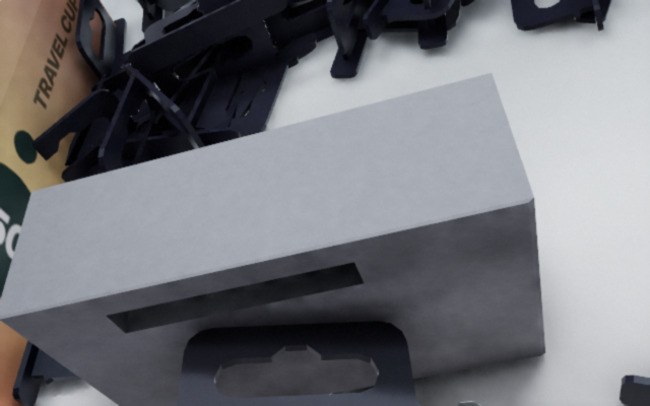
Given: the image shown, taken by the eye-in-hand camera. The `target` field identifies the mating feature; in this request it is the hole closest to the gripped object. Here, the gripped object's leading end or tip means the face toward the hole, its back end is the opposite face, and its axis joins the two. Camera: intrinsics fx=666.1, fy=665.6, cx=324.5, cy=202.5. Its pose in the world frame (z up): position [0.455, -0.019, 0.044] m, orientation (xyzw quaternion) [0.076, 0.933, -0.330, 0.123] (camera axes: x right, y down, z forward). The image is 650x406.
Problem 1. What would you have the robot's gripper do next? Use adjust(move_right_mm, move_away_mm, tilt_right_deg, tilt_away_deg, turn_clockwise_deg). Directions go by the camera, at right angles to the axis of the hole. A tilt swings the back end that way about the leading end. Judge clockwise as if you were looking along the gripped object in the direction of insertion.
adjust(-11.4, -9.7, 1, 7, -16)
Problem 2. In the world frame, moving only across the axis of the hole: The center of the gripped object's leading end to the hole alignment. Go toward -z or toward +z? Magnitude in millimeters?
13 mm +z
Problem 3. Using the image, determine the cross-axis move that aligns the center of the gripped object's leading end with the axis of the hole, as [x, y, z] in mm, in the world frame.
[7.4, 0.0, 13.0]
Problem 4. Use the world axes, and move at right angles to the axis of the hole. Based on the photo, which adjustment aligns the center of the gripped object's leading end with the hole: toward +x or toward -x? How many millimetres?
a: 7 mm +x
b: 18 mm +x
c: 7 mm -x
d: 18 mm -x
a
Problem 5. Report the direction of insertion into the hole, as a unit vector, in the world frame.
[0.00, -1.00, 0.00]
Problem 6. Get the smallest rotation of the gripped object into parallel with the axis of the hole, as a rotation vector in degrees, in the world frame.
[-7, 0, -1]
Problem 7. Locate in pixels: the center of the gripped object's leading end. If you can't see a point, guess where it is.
(295, 327)
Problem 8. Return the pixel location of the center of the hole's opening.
(233, 299)
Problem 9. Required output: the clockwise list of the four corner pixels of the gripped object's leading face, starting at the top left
(195, 328), (394, 320), (394, 325), (196, 334)
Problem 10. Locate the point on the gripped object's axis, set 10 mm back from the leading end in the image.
(296, 373)
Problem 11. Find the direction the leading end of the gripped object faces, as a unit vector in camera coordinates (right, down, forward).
[-0.05, -0.69, 0.73]
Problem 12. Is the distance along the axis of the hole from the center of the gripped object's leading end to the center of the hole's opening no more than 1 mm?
yes
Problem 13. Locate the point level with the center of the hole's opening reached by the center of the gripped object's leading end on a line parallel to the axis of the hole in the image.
(295, 325)
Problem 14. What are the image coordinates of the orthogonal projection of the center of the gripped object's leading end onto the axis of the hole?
(233, 301)
